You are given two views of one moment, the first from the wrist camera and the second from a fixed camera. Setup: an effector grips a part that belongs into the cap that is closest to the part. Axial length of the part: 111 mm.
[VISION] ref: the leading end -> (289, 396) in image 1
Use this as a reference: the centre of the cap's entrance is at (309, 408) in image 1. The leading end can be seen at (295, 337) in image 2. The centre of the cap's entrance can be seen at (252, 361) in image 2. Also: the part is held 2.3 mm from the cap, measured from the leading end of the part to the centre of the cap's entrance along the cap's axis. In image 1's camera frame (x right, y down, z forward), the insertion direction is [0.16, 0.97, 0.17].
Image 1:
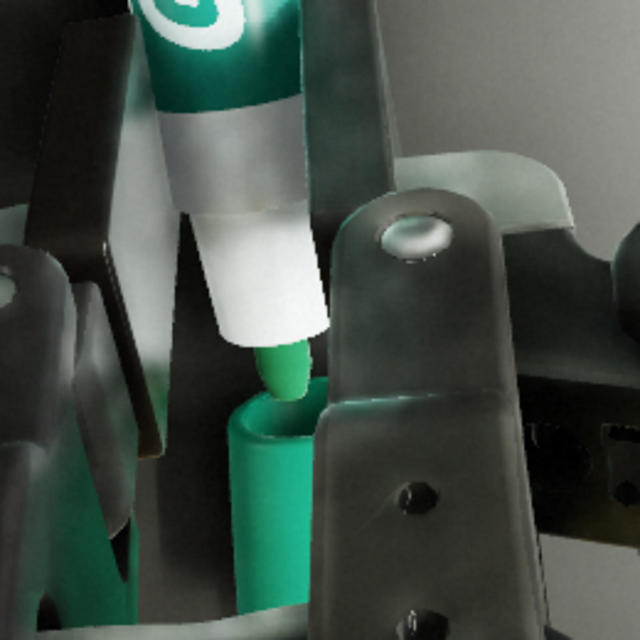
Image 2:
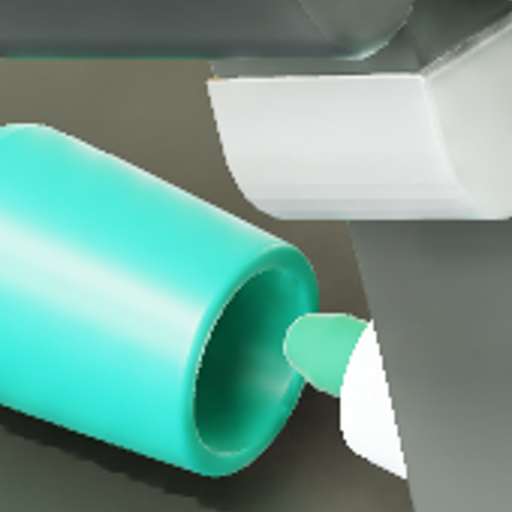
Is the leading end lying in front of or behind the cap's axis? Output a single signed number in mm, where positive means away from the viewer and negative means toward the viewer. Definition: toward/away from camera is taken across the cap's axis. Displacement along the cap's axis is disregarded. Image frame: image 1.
-2
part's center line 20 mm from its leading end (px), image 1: (256, 197)
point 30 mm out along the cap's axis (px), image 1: (260, 112)
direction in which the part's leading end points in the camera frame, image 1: [0.16, 0.97, 0.16]
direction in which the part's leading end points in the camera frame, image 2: [-0.84, -0.33, 0.43]
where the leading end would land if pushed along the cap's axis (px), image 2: (267, 326)
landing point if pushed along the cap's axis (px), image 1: (293, 418)
